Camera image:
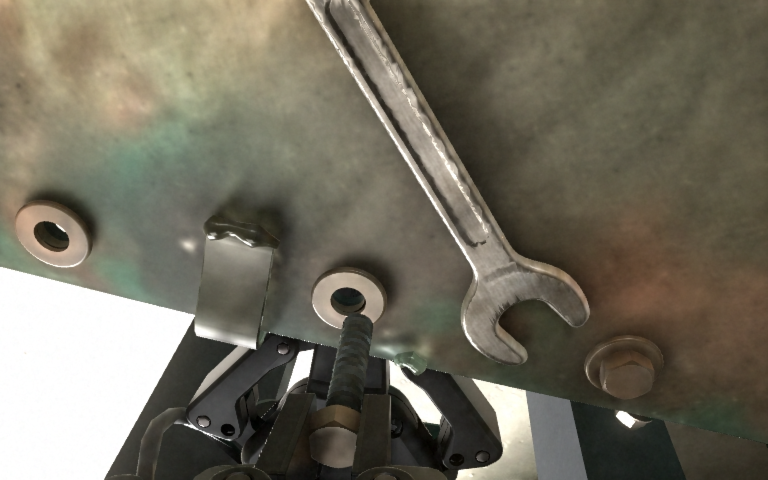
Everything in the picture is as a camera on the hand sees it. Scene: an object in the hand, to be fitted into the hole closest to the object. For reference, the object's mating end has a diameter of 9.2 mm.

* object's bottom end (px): (358, 323)
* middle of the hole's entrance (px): (348, 301)
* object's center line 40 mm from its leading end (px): (339, 426)
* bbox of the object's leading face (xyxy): [343, 311, 373, 335]
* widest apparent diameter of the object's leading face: 30 px
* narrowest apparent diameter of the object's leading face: 23 px
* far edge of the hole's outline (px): (345, 315)
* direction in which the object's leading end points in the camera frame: [0.08, -0.52, 0.85]
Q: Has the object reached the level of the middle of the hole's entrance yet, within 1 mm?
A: no
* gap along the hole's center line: 9.0 mm
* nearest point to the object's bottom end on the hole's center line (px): (344, 319)
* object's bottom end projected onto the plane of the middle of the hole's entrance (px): (362, 305)
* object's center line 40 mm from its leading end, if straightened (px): (338, 426)
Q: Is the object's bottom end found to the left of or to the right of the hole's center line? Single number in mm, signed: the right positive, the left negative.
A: 4.4
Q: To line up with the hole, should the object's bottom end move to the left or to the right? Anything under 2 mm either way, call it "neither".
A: left
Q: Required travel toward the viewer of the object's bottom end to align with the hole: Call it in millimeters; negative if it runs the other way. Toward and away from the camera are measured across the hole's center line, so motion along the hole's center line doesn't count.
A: 0.3
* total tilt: 1°
